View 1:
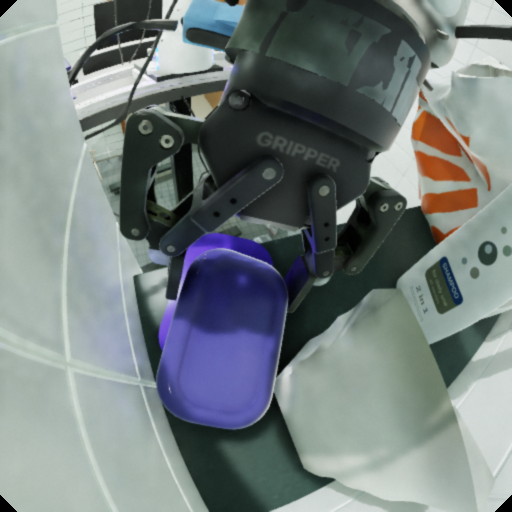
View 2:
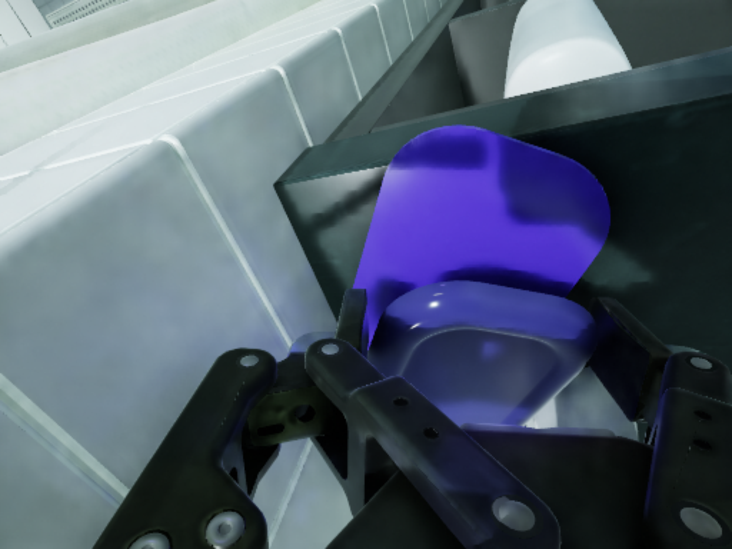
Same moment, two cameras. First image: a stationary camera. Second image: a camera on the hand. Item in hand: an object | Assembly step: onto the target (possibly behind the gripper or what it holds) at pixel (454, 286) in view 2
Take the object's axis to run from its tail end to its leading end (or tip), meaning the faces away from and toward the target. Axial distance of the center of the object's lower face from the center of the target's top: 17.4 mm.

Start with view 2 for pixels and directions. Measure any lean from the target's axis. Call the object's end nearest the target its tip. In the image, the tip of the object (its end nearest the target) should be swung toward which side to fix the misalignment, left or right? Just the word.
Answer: right
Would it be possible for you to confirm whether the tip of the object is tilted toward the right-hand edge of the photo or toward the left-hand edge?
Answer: It is tilted toward the left-hand edge.
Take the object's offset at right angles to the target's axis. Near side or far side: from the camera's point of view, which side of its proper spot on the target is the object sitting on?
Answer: Far side
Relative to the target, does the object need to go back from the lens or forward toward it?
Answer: Forward toward the lens, 32.8 mm.
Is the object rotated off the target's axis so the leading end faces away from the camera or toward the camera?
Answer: toward
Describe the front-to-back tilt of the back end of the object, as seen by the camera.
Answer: Leaning away from the camera
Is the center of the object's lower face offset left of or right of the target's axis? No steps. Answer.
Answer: right
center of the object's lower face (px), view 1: [227, 336]
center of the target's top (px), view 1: [219, 297]
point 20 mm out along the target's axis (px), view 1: [219, 285]
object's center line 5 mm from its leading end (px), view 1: [230, 335]
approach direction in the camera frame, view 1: [-0.14, 0.53, 0.84]
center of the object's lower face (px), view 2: [452, 386]
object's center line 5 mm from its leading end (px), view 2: [453, 398]
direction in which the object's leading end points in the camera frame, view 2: [0.05, -0.72, 0.69]
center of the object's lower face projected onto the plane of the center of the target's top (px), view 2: [457, 351]
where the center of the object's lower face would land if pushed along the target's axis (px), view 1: [227, 342]
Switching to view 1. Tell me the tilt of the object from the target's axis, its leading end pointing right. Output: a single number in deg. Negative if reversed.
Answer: -13
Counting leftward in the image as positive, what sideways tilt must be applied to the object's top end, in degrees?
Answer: 13°
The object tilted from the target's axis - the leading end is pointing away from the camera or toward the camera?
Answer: away
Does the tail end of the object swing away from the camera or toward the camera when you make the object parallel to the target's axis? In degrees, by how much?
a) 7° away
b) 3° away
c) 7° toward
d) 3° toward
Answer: a
